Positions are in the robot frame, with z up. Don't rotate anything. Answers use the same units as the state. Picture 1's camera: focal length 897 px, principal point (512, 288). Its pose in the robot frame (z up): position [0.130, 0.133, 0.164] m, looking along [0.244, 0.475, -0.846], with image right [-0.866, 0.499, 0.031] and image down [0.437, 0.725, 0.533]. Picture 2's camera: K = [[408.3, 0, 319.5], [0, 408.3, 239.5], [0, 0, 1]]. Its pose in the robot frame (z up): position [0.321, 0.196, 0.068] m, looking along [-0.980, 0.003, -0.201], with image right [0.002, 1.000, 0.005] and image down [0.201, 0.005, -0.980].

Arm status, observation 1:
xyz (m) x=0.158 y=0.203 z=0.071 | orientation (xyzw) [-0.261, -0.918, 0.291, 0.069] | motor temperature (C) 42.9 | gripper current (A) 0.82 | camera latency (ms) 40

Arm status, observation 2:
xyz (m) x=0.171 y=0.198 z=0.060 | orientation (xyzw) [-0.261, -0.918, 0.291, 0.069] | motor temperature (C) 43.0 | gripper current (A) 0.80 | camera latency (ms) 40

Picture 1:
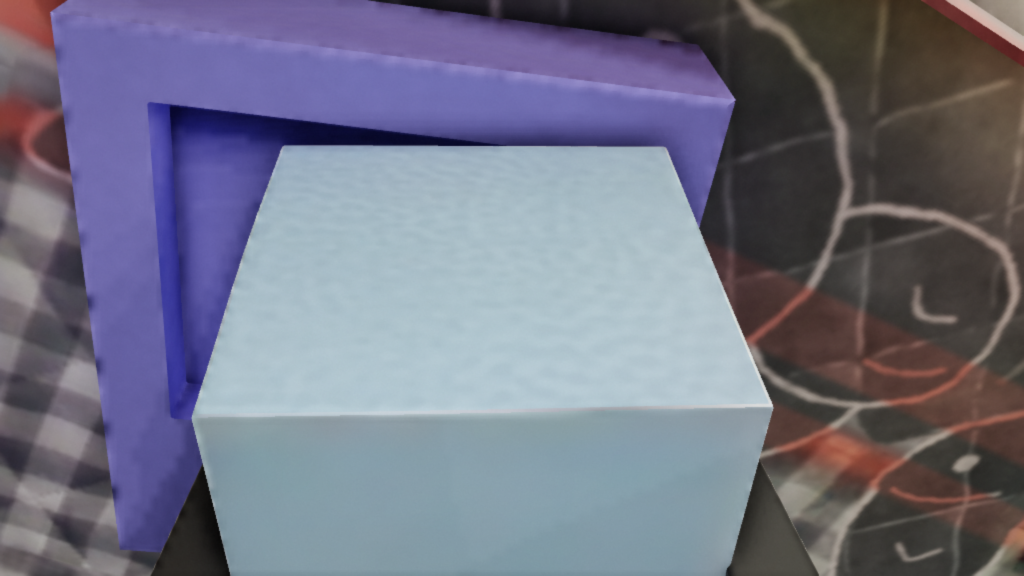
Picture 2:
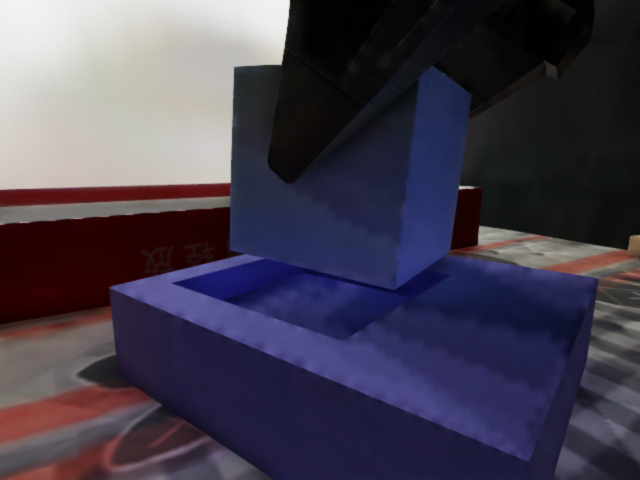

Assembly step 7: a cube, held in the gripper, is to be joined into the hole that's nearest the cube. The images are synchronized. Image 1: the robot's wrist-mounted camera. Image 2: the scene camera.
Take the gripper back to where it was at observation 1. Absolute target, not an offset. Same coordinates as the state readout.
x=0.158 y=0.203 z=0.071

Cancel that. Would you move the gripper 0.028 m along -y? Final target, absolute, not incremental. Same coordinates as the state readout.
x=0.171 y=0.170 z=0.060

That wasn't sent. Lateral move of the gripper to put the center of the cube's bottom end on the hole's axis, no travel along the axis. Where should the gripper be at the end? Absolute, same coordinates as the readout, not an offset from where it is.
x=0.192 y=0.187 z=0.060

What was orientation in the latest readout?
[-0.261, -0.918, 0.291, 0.069]
